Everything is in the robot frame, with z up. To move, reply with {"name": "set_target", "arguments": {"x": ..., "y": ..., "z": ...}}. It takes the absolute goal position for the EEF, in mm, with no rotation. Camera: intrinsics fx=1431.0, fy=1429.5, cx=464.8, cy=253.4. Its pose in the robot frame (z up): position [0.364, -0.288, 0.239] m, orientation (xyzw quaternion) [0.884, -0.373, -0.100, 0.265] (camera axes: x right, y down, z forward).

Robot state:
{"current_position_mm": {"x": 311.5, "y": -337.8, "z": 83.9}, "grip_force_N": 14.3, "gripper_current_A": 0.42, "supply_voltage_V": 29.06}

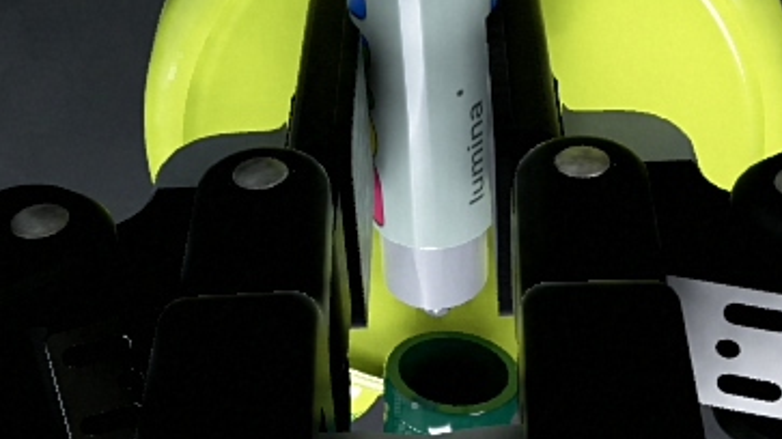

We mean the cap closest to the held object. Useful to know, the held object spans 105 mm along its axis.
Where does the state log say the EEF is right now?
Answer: {"x": 311.5, "y": -337.8, "z": 83.9}
